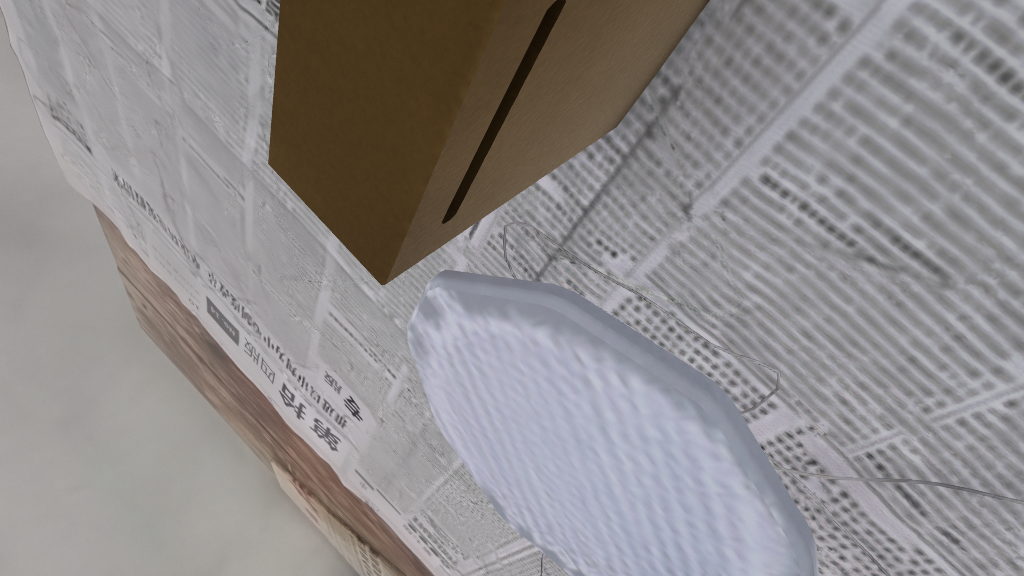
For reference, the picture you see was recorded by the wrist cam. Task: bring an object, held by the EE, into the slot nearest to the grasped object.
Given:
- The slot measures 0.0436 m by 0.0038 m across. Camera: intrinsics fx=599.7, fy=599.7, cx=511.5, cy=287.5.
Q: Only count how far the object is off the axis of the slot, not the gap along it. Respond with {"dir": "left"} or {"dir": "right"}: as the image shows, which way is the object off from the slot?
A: {"dir": "left"}
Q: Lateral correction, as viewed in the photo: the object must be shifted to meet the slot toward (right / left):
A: Right
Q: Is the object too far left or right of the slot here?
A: left
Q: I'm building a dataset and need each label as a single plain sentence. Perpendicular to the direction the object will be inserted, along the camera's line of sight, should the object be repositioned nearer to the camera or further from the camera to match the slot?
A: It should be repositioned further from the camera.
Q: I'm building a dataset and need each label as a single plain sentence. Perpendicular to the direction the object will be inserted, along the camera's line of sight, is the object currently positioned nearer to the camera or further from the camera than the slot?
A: It is positioned nearer to the camera.
